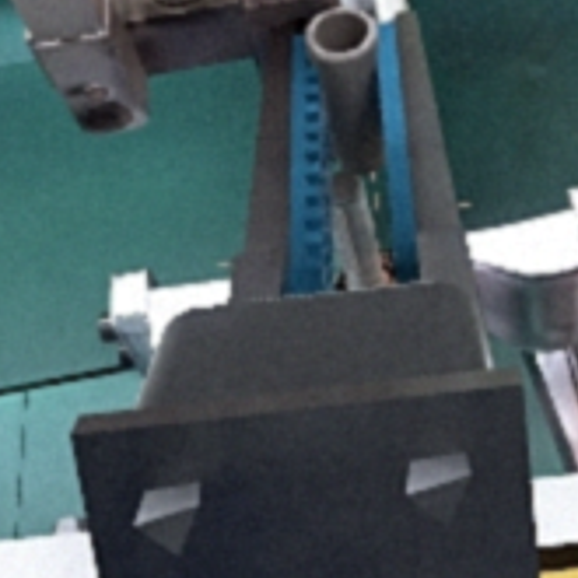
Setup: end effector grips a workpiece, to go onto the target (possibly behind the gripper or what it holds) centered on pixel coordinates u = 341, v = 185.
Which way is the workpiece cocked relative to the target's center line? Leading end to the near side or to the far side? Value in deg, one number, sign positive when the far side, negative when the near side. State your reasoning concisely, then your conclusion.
If it were straight, the workpiece would be seen about 32° from end-on
It's seen about 37° from end-on
Its top leans 37 - 32 = 5° to the far side, so its leading end points to the near side
Final answer: -5

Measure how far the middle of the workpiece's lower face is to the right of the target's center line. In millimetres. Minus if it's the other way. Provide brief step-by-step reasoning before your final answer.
Leading end at [362, 153], target at [341, 185]
Gap along the axis ≈ 6.9 mm
Pushed straight on, it lands at [366, 173]
Its miss has a component of 26.9 px right
Scale that way ≈ 5.79 px/mm
Offset = 26.9 / 5.79 = 4.6 mm
Final answer: 4.6
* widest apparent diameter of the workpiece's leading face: 55 px
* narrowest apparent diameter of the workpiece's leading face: 44 px
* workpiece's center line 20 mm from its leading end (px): [348, 76]
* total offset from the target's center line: 4.8 mm
